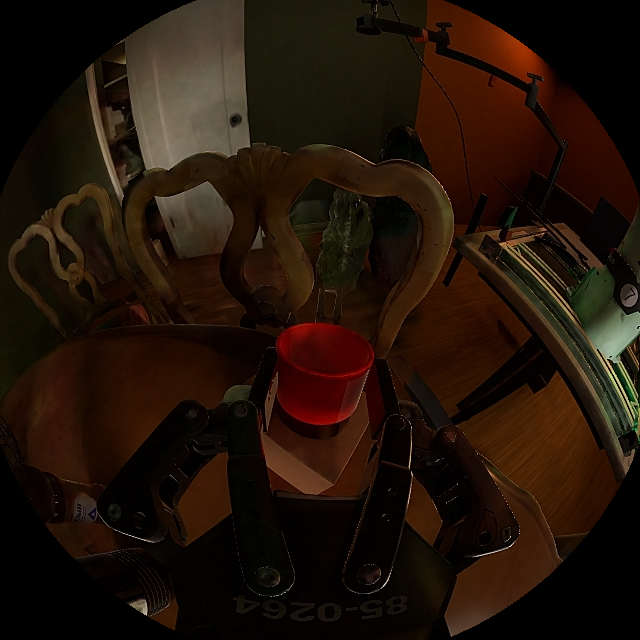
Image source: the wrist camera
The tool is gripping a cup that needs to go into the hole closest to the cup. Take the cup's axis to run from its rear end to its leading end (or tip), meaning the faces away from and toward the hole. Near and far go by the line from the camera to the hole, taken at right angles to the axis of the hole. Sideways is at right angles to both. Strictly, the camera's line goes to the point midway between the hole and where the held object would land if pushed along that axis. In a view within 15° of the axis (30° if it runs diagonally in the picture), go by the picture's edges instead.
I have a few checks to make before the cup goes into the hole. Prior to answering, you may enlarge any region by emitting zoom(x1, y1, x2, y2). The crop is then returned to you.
zoom(230, 310, 390, 470)
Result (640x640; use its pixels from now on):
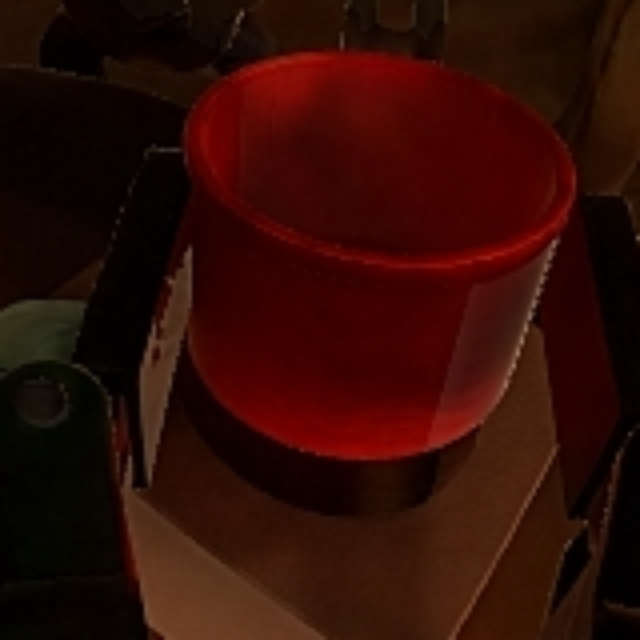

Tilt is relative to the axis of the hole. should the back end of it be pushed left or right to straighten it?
right

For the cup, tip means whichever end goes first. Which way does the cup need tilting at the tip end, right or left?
Left

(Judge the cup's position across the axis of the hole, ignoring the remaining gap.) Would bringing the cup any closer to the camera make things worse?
No

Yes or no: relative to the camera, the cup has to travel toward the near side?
Yes

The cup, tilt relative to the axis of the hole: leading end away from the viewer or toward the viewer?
Toward

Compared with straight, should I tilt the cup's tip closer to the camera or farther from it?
Farther from the camera.
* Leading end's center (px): (350, 336)
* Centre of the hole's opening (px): (331, 371)
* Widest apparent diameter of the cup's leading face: 326 px
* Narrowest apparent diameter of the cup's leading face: 221 px
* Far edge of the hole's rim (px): (391, 275)
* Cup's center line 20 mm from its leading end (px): (367, 233)
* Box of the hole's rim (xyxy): [171, 245, 478, 516]
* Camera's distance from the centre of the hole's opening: 15.0 cm
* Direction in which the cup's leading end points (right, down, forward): [-0.12, 0.89, 0.43]
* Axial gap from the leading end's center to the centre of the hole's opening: 8 mm
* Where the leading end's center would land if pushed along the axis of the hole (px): (333, 364)
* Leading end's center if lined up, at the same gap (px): (348, 343)
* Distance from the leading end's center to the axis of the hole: 1 mm
